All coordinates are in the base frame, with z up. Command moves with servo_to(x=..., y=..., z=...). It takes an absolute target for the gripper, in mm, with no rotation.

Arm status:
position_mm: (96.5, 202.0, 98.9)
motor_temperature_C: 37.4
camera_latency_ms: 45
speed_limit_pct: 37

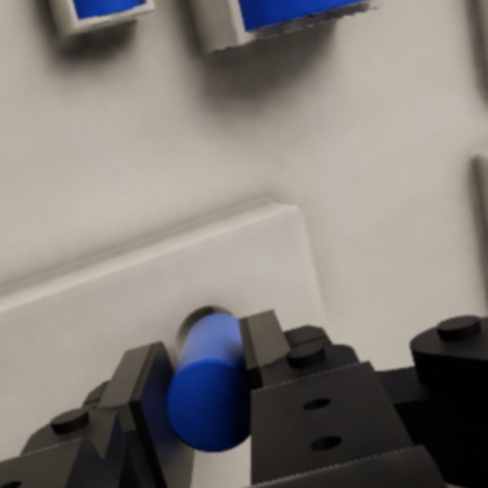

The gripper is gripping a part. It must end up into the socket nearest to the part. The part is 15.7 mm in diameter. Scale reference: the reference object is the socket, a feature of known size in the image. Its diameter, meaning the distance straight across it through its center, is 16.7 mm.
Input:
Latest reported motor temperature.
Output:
37.4 C
